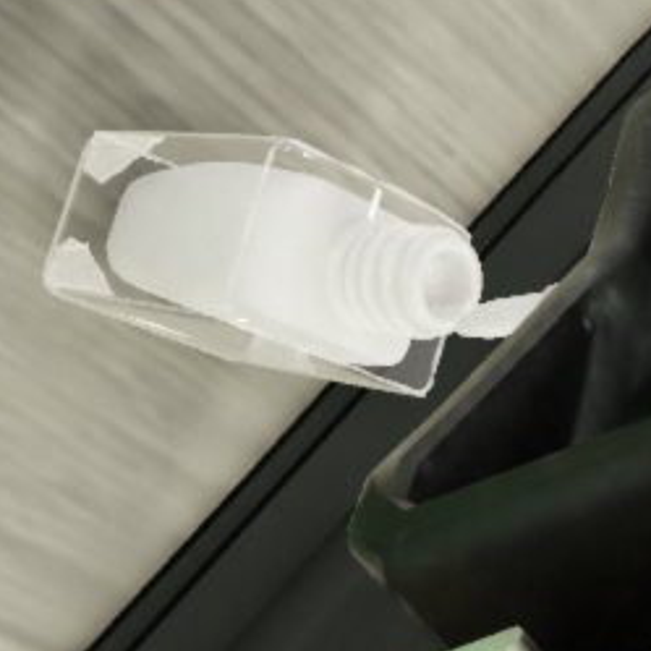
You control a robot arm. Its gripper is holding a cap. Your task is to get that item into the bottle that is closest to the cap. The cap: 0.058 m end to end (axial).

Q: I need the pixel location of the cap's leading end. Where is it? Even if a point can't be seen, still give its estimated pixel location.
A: [462, 326]

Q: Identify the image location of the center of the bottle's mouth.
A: [449, 285]

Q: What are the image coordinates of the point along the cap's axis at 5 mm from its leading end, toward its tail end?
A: [500, 317]

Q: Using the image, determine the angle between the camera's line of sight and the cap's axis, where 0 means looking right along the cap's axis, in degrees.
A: 50°

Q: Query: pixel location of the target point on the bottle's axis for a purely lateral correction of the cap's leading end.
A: [480, 288]

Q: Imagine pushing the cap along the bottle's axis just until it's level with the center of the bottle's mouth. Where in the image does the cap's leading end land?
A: [431, 321]

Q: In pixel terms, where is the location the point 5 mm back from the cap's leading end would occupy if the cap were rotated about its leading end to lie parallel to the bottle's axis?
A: [499, 331]

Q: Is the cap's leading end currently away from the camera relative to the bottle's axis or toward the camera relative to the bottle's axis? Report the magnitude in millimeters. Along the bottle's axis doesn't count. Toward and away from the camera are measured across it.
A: toward, 1.9 mm

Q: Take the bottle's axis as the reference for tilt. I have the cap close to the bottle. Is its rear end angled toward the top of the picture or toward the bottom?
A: Top

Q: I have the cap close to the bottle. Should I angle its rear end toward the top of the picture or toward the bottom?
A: Bottom

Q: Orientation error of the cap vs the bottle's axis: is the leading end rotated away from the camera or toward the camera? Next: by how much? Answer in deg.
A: toward, 1°

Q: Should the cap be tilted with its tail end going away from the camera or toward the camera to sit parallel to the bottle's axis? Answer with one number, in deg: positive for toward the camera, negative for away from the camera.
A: 1

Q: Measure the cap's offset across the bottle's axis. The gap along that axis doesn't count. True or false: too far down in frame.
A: True

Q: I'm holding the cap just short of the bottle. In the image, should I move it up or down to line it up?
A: up
